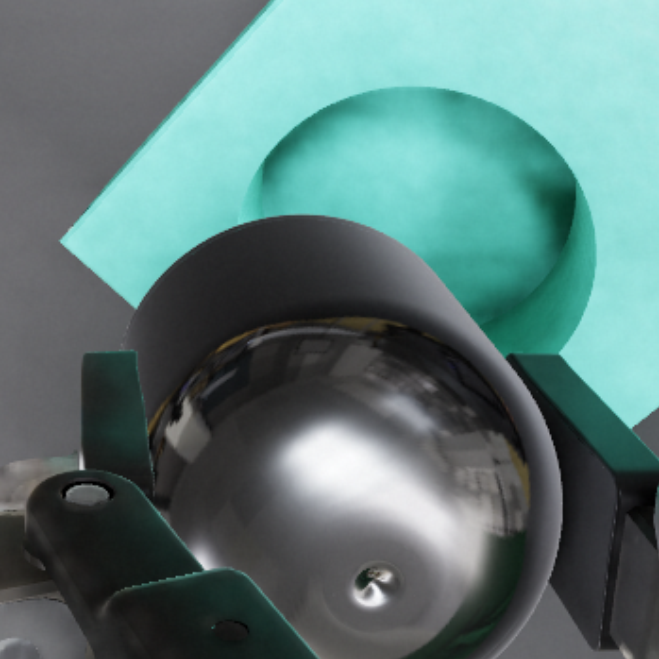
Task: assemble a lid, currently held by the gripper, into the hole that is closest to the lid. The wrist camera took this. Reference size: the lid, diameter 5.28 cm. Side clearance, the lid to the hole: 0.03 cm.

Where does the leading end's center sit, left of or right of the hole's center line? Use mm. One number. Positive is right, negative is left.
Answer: -13.8
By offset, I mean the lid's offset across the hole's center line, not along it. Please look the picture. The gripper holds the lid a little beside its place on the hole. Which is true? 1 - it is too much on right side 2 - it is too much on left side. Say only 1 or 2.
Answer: 2
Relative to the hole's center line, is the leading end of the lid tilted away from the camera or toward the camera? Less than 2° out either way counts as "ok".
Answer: Away
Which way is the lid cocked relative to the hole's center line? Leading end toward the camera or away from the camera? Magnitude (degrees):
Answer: 5° away
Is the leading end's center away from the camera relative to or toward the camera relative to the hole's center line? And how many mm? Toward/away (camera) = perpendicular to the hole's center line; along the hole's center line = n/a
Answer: 17.1 mm away
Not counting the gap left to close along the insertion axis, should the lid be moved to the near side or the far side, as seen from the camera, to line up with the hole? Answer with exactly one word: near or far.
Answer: near
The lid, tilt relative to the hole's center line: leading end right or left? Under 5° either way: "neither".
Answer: Left
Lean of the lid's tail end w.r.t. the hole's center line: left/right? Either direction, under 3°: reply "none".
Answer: Right
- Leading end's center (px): (293,384)
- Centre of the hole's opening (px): (409,257)
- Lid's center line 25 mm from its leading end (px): (325,464)
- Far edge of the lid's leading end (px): (272,542)
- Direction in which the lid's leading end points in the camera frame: [-0.02, -0.27, 0.96]
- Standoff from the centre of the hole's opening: 15.6 mm
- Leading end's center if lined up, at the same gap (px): (406,296)
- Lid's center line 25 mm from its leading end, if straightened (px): (271,470)
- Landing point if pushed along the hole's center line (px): (303,340)
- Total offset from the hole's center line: 21.9 mm
